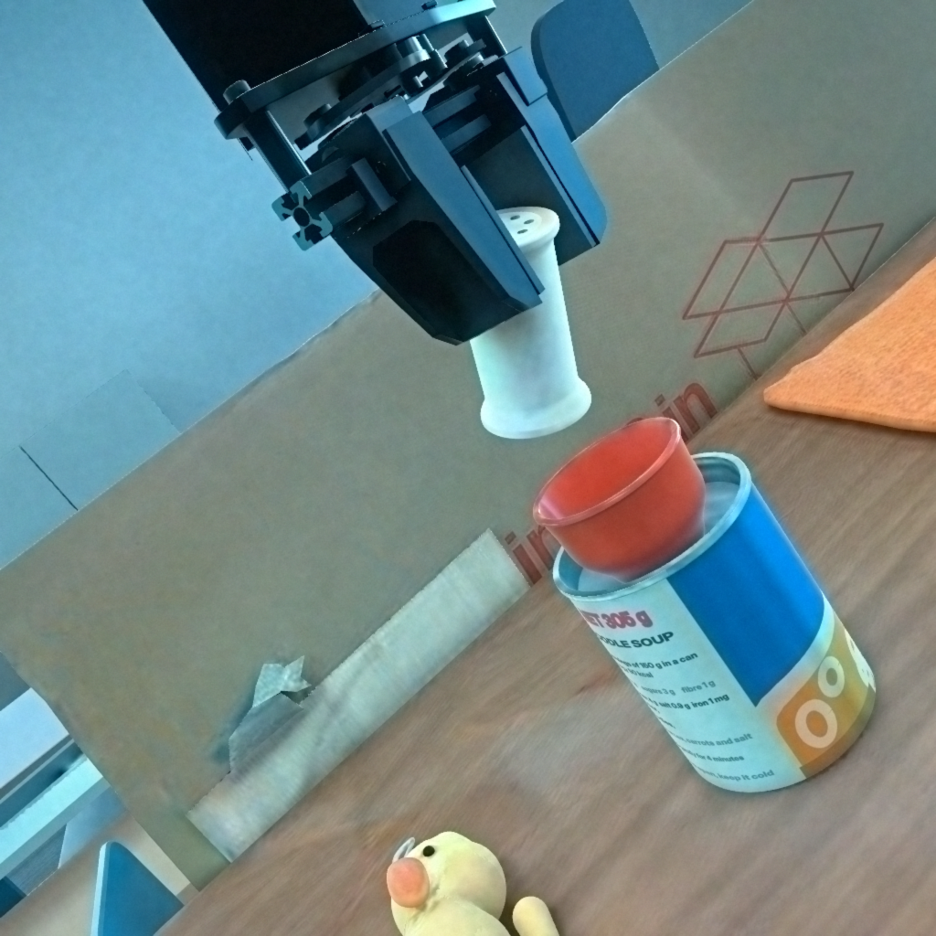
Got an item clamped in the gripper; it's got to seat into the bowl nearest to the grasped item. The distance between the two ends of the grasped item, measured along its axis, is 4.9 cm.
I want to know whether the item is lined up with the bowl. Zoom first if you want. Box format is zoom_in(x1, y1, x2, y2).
zoom_in(390, 310, 770, 690)
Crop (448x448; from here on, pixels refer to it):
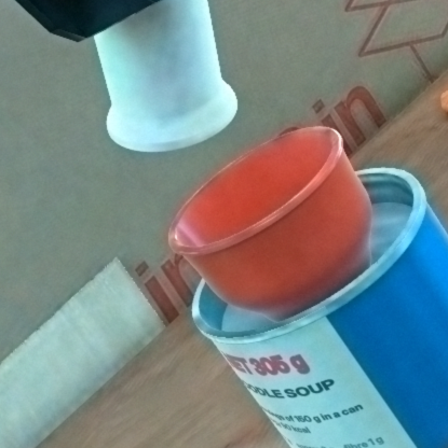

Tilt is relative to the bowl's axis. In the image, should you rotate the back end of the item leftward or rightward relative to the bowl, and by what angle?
Leftward, 19°

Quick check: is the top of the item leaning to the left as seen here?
No.

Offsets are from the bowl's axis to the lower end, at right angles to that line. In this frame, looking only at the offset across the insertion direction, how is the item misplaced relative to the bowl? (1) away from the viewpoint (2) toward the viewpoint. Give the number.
2

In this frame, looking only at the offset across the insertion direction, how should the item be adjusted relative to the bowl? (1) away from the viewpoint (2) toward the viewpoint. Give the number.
1

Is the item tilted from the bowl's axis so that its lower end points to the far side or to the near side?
Far side

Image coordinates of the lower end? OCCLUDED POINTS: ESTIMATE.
(172, 116)

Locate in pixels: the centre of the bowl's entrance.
(250, 186)

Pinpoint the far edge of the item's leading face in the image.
(160, 87)

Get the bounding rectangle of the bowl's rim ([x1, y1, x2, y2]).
[174, 130, 330, 244]

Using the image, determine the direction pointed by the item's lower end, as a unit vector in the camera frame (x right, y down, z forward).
[0.23, 0.81, 0.54]

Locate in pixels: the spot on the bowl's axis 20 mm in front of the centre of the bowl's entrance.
(203, 118)

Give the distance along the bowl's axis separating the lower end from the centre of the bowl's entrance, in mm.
26.1

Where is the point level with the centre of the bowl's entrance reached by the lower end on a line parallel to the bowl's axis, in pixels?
(235, 206)

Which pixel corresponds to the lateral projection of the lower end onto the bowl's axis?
(188, 96)

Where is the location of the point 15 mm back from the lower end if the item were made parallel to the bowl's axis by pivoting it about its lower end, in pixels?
(134, 61)
